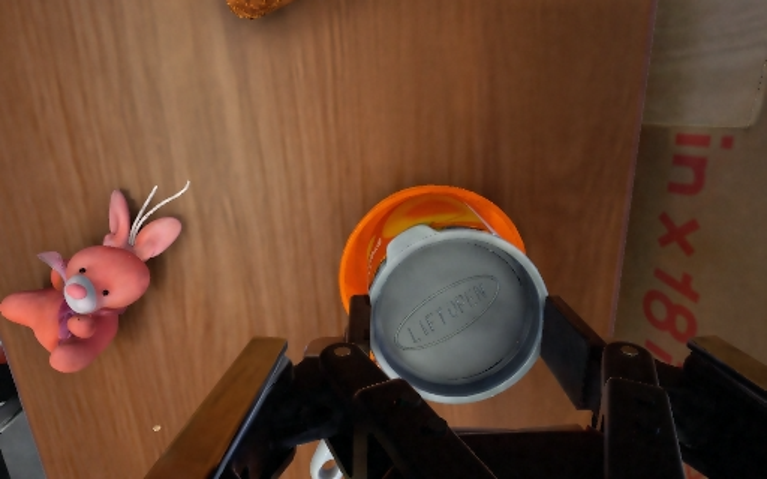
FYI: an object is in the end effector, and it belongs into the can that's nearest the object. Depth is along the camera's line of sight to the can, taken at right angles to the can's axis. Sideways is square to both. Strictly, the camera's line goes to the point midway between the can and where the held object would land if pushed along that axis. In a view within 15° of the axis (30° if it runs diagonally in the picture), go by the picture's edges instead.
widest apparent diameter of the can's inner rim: 154 px
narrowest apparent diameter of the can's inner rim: 137 px
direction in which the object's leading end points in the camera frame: [-0.03, -0.20, 0.98]
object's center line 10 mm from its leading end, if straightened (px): [458, 324]
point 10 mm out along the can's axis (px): [451, 310]
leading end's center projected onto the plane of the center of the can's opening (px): [447, 297]
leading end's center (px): [453, 311]
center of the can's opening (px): [447, 299]
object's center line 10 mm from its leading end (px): [458, 321]
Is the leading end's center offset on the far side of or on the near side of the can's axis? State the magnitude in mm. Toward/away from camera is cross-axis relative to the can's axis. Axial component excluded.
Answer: near side, 0.4 mm
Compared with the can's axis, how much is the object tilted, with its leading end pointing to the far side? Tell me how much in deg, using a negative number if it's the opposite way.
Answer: 5.7
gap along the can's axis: 12.2 mm
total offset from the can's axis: 0.5 mm
